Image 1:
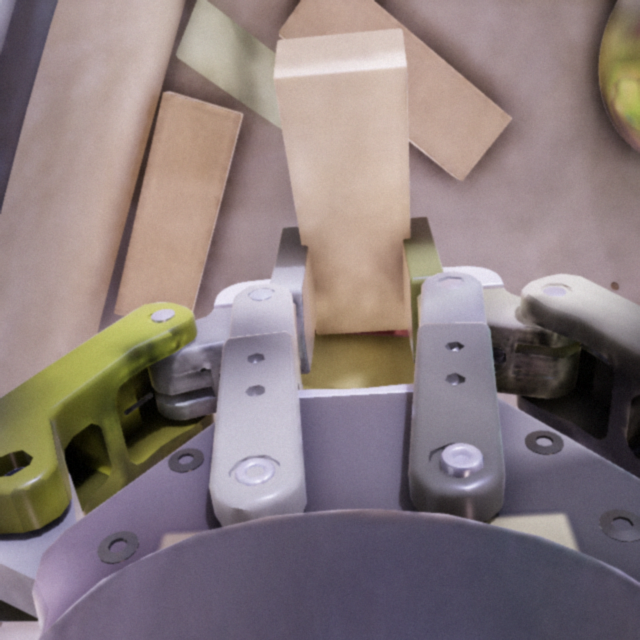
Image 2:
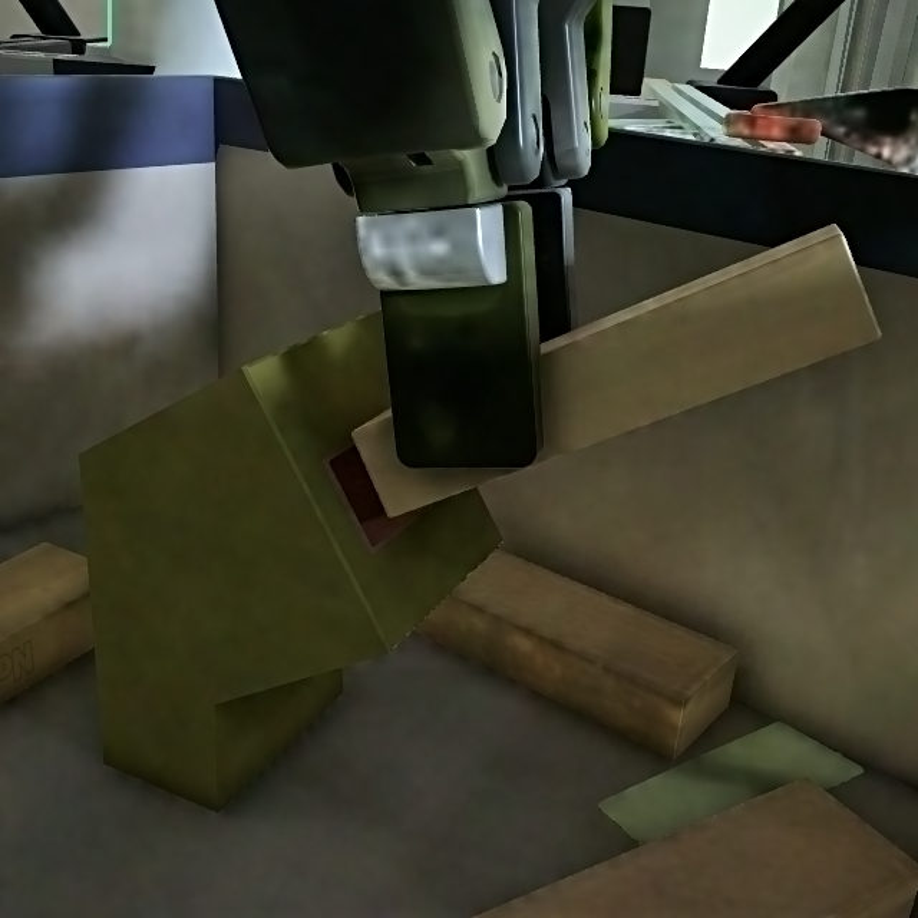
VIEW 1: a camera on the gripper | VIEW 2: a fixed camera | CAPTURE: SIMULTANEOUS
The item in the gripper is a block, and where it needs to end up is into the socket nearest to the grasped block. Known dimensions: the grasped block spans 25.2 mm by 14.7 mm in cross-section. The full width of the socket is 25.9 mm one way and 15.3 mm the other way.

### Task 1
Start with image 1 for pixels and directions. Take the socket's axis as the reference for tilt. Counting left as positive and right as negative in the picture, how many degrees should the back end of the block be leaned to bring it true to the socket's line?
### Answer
-12°
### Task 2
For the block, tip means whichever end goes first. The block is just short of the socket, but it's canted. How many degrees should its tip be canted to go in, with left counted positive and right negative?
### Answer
+12°
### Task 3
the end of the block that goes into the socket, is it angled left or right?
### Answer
right
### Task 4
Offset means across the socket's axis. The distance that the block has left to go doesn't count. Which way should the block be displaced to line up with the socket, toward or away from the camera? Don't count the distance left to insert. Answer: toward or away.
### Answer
away
